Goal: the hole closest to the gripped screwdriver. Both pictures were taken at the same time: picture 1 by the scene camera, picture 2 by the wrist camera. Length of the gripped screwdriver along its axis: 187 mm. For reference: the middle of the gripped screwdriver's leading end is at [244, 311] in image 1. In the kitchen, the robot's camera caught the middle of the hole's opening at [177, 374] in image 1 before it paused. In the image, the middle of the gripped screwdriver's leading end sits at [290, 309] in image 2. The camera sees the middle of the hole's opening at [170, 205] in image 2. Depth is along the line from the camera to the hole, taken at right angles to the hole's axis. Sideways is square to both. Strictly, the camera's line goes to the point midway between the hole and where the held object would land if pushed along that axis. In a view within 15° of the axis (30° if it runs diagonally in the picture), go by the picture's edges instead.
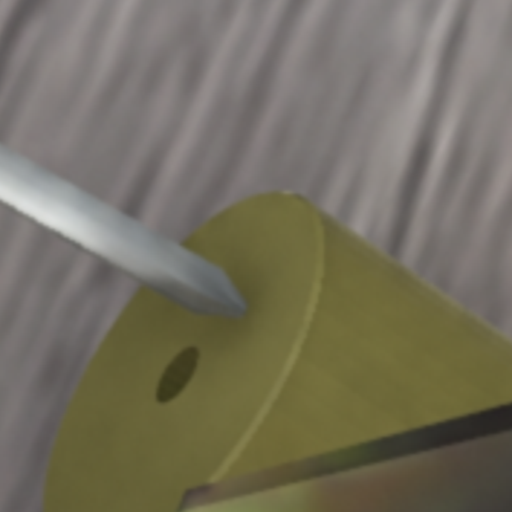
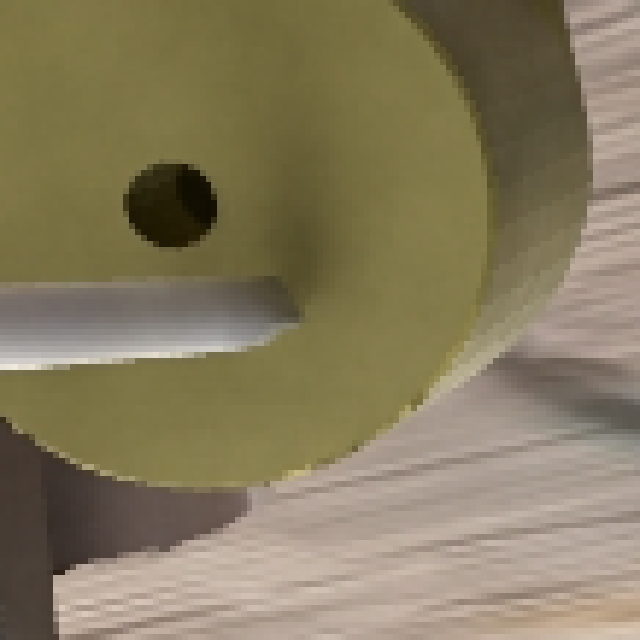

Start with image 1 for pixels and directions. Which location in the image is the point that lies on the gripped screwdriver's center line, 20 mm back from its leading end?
[63, 209]

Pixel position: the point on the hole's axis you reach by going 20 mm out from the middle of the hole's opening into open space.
[12, 266]

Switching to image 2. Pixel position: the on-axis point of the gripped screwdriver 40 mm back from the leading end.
[54, 326]

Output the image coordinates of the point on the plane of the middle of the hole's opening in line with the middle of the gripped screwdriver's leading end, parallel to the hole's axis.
[293, 308]

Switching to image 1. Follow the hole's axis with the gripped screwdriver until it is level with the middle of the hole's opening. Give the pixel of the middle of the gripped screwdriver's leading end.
[250, 315]

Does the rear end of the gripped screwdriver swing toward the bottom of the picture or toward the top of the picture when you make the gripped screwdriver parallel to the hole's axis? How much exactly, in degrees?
Up, 4 degrees

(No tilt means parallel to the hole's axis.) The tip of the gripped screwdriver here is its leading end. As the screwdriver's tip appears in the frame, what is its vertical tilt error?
Tip tilted up

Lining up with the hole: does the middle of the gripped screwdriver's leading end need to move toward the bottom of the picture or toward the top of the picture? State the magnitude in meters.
Down, 0.0084 m

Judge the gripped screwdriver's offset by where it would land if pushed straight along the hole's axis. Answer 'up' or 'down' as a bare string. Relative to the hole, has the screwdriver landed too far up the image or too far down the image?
up

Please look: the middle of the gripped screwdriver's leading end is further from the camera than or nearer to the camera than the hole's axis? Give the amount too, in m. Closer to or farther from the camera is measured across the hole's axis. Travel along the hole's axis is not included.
Nearer, 0.0066 m

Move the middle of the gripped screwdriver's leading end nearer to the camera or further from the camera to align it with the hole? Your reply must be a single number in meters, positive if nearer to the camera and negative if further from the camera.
-0.0066

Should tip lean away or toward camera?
away

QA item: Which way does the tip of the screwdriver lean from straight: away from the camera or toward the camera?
The tip leans 6° toward the camera.
